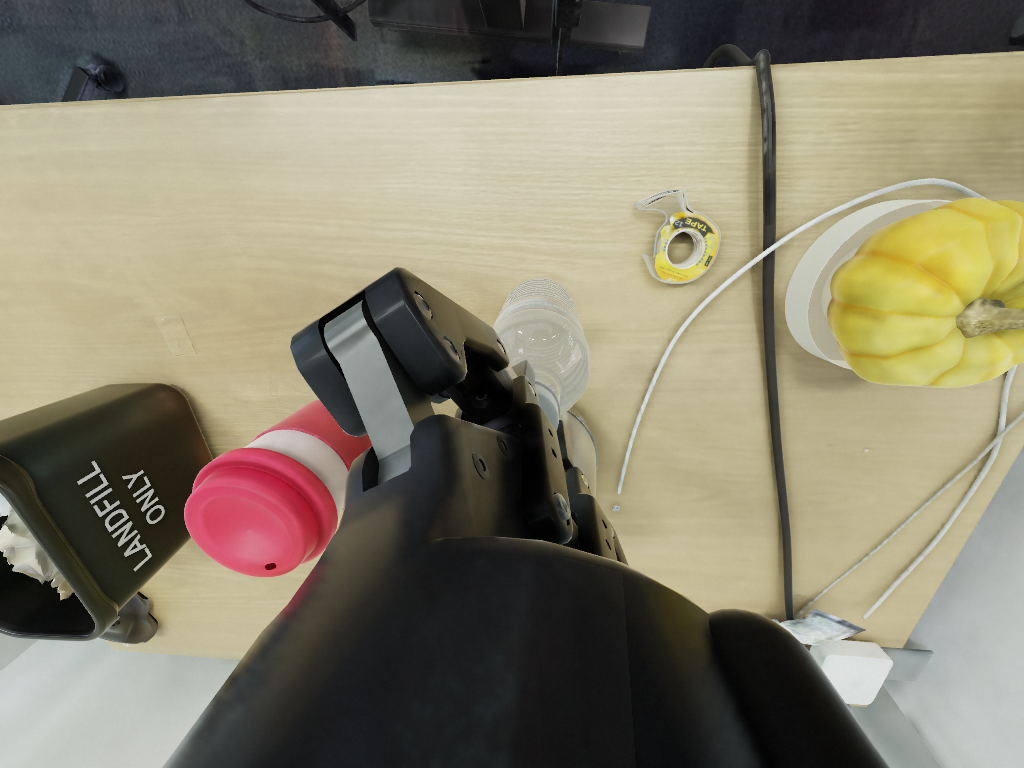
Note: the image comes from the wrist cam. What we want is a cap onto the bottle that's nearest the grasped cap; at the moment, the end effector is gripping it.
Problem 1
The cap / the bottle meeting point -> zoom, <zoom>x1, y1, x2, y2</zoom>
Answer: <zoom>480, 330, 600, 450</zoom>
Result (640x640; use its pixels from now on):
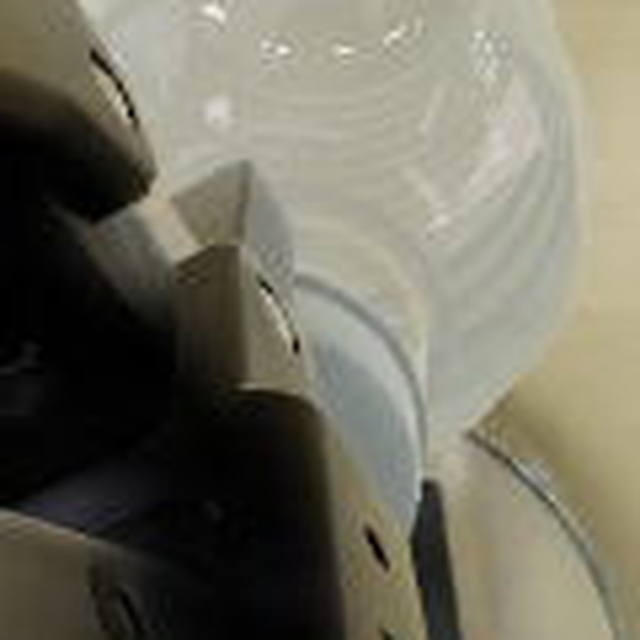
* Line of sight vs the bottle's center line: 25°
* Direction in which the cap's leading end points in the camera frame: [0.06, -0.32, 0.95]
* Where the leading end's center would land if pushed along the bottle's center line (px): (258, 353)
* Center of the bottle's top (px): (283, 355)
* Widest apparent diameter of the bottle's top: 280 px
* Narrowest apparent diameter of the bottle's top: 251 px
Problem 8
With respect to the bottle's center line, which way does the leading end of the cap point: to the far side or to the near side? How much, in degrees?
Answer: Far side, 5°
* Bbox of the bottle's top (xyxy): [144, 226, 423, 478]
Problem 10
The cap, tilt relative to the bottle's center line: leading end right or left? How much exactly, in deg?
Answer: Left, 1°
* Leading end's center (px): (250, 430)
